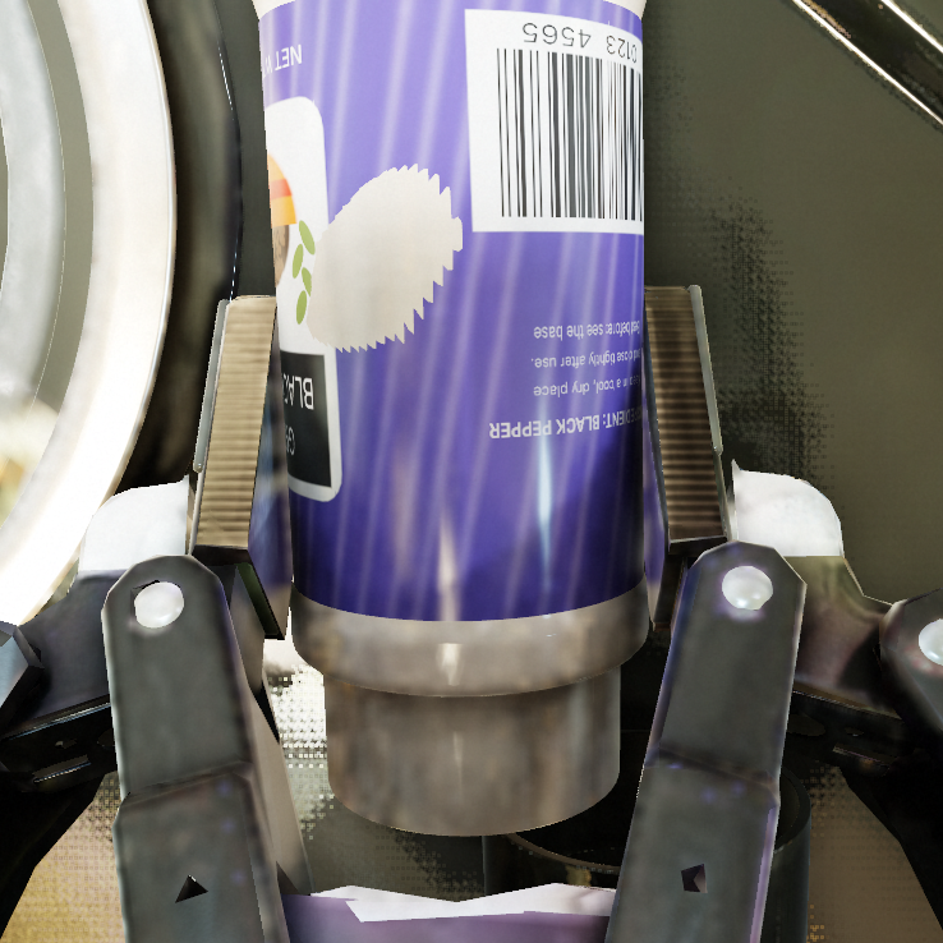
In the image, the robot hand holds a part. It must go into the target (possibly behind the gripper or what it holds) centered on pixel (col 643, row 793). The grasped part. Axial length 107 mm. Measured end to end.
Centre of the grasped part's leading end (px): (475, 769)
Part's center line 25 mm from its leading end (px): (469, 585)
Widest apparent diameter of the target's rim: 305 px
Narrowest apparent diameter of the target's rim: 134 px
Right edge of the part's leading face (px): (620, 767)
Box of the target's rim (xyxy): [494, 735, 799, 869]
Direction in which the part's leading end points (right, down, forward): [0.02, 0.98, 0.18]
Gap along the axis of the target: 5 mm
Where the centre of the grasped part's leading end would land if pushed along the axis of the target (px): (476, 808)

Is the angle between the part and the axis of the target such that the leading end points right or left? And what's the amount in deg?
1° left

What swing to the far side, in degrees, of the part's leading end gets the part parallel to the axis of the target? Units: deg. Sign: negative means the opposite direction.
0

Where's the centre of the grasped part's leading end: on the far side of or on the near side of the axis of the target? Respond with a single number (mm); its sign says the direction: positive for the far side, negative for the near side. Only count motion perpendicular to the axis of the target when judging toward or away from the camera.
-3

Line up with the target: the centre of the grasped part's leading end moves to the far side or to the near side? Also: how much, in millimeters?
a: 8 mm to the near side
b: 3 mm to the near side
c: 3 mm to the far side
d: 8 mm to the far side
c
